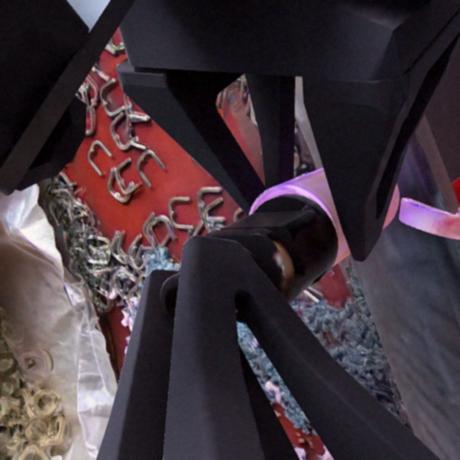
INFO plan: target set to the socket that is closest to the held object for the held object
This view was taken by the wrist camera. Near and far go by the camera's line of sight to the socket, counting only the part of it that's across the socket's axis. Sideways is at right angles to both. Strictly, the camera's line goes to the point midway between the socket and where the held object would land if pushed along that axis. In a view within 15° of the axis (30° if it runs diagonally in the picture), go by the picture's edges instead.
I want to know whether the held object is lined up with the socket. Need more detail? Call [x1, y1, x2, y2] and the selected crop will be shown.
[220, 150, 410, 340]
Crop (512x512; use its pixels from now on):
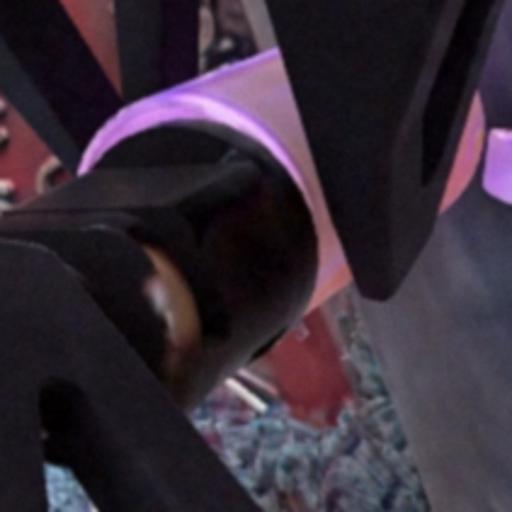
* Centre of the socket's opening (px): (184, 231)
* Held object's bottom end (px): (204, 238)
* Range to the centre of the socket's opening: 15.9 cm
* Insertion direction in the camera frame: [0.58, -0.26, 0.78]
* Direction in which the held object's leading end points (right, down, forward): [0.56, -0.27, 0.79]
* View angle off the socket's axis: 34 degrees
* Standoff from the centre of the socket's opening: 4 mm
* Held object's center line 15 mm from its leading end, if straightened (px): (133, 279)
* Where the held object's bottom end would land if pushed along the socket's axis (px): (220, 229)
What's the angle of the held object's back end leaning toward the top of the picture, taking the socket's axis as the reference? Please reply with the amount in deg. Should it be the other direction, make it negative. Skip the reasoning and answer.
-1
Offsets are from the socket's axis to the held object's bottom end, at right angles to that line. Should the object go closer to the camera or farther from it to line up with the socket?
Farther
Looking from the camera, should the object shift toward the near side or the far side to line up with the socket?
Far side
